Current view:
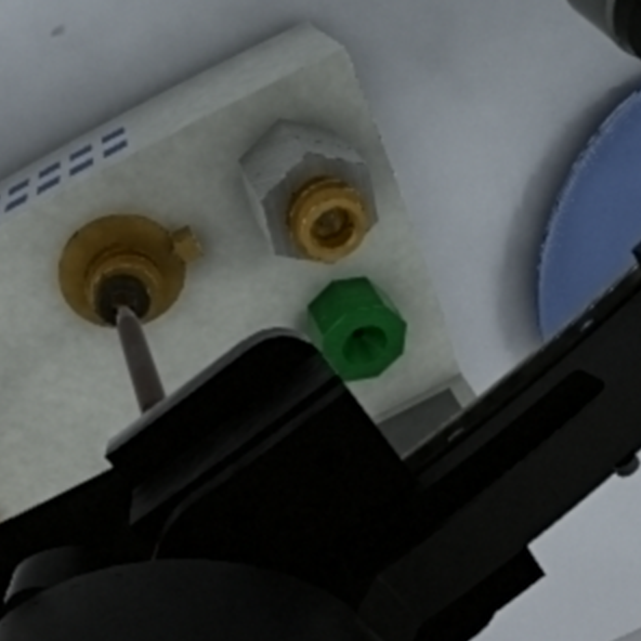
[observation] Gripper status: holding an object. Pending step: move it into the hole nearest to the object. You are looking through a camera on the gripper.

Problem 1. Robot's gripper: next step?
Swing the object's rear end 5° to the left and 5° further from the camera, pivoting on its leading end. Then push it straight in.
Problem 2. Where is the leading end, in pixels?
[123, 311]
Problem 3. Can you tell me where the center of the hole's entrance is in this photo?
[123, 305]
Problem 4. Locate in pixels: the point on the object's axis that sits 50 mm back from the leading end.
[150, 396]
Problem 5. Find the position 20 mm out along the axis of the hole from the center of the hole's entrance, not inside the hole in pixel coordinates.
[127, 340]
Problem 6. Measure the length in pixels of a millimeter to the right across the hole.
3.1
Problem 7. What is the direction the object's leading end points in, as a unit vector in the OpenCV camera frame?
[-0.21, -0.44, 0.88]
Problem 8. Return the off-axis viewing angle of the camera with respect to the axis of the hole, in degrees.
32°
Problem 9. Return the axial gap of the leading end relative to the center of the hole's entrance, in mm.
2 mm
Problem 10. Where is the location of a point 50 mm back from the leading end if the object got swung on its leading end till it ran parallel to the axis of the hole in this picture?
[137, 412]
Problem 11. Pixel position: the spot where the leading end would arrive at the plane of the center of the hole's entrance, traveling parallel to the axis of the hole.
[123, 307]
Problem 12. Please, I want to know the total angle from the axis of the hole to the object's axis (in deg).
7°
